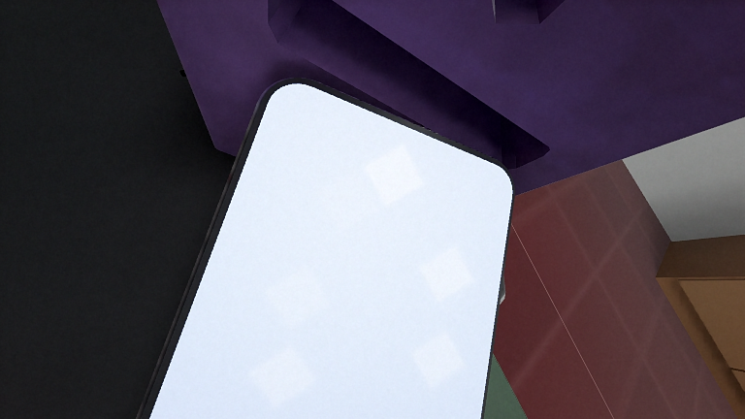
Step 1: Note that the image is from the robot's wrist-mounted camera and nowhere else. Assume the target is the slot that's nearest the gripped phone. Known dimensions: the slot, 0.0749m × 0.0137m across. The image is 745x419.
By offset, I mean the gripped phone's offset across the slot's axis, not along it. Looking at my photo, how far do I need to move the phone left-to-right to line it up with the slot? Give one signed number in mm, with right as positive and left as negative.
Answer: +3 mm
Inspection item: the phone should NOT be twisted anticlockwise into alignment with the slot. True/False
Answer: True
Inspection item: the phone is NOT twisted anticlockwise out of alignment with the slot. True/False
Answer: False
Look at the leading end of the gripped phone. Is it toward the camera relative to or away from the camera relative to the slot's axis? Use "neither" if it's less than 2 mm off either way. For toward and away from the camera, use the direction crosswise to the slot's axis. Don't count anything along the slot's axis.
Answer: Away
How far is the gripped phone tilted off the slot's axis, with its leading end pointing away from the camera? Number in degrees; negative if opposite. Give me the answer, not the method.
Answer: -13
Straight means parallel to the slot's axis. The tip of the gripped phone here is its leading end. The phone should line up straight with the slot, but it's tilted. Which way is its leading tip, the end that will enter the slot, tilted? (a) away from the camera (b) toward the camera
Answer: b
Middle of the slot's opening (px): [427, 100]
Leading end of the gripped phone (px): [409, 127]
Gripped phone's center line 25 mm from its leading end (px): [388, 217]
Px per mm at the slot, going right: 4.2
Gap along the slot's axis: 3 mm
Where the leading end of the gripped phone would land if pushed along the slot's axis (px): [411, 120]
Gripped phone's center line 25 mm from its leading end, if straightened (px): [394, 211]
